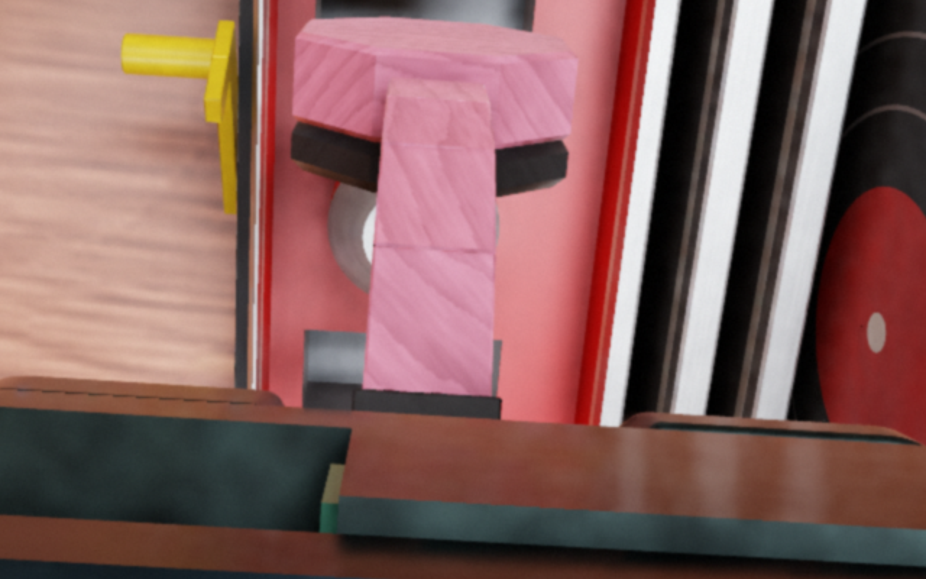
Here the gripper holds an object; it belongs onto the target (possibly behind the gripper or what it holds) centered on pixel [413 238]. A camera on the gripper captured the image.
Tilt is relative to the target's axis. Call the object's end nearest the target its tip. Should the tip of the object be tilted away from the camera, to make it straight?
No
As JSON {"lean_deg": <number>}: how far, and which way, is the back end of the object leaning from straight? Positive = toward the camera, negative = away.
{"lean_deg": 5}
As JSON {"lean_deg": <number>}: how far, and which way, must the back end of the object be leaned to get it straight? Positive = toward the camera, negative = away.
{"lean_deg": -5}
